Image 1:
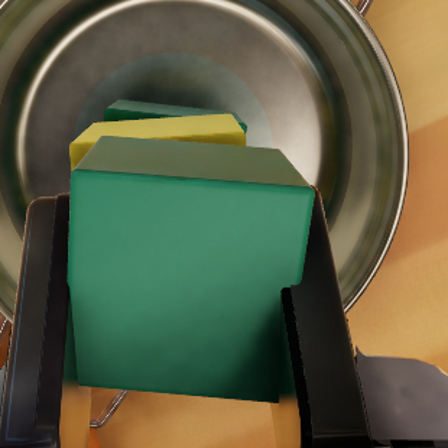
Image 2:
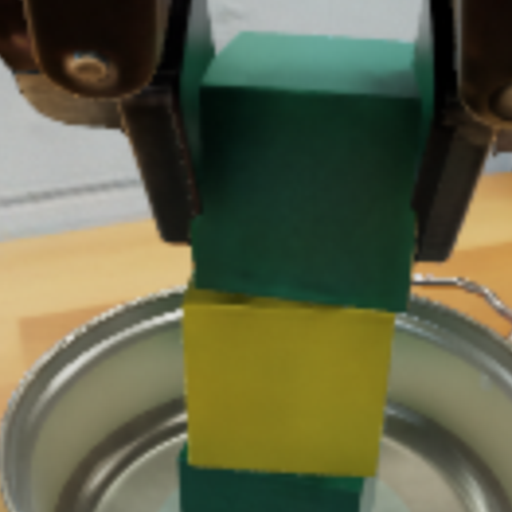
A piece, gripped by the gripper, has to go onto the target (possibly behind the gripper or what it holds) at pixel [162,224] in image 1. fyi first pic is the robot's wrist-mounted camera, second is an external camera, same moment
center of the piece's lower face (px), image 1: [182, 228]
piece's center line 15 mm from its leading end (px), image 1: [182, 257]
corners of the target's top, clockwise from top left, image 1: [67, 142], [247, 130], [251, 300], [84, 308]
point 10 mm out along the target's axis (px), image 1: [160, 240]
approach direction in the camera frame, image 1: [0.05, -0.30, 0.95]
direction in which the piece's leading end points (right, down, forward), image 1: [0.05, -0.31, 0.95]
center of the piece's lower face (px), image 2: [315, 253]
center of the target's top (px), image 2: [292, 257]
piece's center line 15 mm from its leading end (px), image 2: [318, 157]
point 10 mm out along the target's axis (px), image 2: [294, 195]
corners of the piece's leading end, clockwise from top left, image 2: [241, 203], [420, 221], [407, 317], [191, 291]
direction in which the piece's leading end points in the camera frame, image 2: [0.05, 0.84, 0.54]
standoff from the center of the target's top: 0.12 cm
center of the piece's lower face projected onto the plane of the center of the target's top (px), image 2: [315, 260]
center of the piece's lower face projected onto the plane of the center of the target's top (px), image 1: [182, 226]
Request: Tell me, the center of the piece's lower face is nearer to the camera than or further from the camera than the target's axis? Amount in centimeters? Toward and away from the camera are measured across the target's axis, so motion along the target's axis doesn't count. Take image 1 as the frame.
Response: 0.02 cm further
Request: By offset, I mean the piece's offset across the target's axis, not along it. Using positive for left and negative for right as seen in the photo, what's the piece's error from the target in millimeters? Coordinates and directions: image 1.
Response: -3.4 mm
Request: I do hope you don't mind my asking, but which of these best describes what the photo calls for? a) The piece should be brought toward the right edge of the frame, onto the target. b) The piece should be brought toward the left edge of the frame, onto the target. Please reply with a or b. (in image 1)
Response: b
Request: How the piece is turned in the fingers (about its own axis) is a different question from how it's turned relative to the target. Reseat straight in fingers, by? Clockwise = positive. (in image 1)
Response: -7°
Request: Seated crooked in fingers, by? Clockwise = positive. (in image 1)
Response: +7°
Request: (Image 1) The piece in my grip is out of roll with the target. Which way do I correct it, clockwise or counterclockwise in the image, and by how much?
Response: Counterclockwise, by 8°.
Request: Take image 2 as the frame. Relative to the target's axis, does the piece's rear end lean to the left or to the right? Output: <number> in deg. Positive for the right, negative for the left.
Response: 0
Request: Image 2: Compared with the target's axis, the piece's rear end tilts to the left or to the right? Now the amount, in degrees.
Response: 0°
